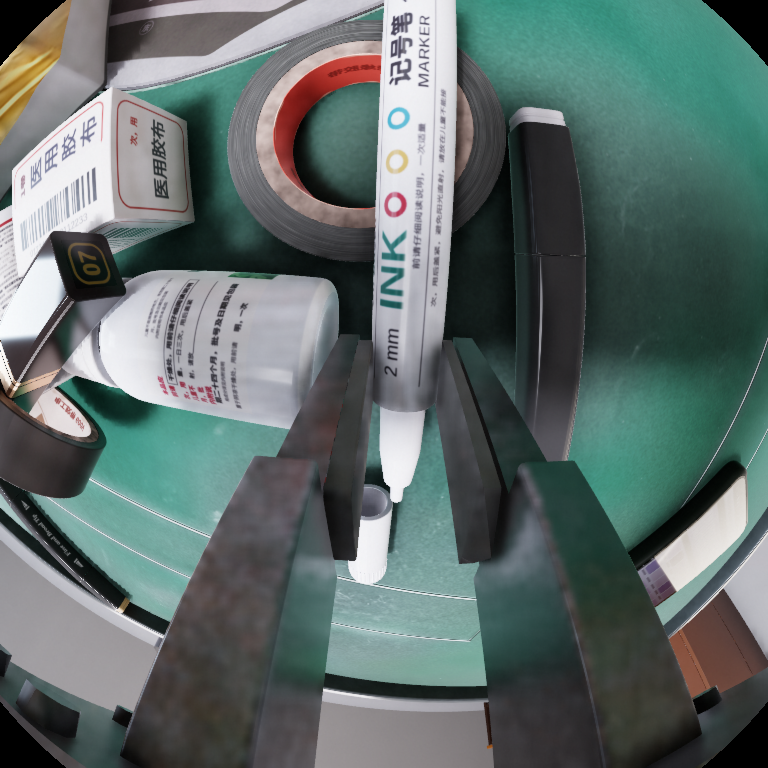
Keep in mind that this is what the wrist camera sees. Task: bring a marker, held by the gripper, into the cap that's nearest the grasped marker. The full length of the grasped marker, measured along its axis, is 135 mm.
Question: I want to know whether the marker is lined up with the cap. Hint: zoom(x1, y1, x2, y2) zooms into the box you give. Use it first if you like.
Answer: zoom(300, 390, 490, 580)
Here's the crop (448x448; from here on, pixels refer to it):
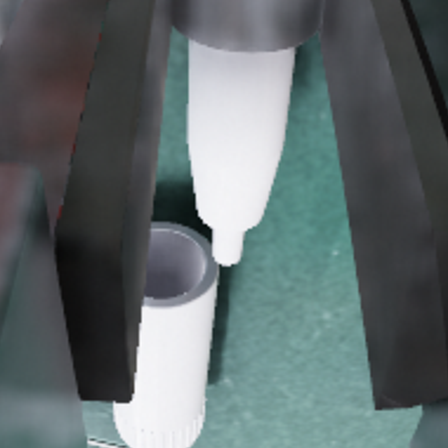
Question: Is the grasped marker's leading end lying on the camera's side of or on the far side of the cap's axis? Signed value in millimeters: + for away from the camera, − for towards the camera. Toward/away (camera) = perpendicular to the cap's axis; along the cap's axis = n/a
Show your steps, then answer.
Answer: Leading end at (226, 262), cap at (160, 263)
Gap along the axis ≈ 6.1 mm
Pushed straight in, it lands at (223, 293)
Its miss has a component of 27.2 px towards the camera
Scale that way ≈ 6.17 px/mm
Offset = 27.2 / 6.17 = 4.4 mm
=> -4.4
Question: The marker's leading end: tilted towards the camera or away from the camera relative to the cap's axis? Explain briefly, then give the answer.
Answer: If it were straight, the marker would be seen about 40° from end-on
It's seen about 46° from end-on
Its back end leans 46 - 40 = 6° away from the camera, so its leading end points towards the camera
=> towards
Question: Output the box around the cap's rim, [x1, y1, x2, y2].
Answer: [115, 230, 204, 297]
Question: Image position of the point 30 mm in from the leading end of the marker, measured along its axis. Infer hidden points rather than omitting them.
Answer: (243, 37)
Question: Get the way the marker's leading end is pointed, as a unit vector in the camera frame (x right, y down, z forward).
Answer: [-0.03, 0.91, 0.42]
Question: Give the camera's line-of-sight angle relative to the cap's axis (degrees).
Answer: 40 deg
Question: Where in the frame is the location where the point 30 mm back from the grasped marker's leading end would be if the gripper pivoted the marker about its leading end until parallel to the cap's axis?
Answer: (245, 53)
